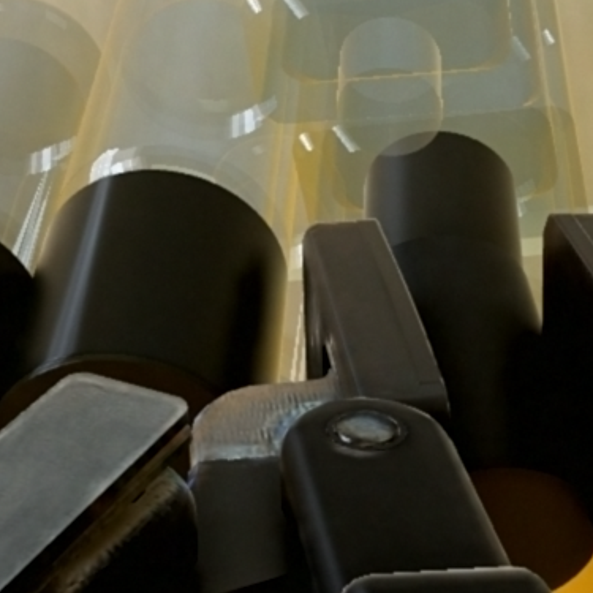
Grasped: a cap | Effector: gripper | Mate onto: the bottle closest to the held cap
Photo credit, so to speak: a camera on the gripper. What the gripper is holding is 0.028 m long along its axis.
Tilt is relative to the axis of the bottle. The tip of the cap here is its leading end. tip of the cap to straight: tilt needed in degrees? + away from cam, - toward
+7°
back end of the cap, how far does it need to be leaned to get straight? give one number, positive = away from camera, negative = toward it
-7°
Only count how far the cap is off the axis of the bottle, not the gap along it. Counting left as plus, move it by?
5.0 mm
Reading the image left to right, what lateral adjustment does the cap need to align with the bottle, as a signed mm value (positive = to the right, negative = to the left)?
-5.0 mm
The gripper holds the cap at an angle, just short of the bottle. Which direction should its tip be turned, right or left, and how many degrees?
Right, 10 degrees
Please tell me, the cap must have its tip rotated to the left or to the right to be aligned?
To the right.
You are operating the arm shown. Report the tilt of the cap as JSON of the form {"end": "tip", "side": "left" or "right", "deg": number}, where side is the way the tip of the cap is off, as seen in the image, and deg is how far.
{"end": "tip", "side": "left", "deg": 10}
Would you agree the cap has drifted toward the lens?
No
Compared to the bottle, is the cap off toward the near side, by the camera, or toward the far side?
Toward the far side, 0.7 mm.
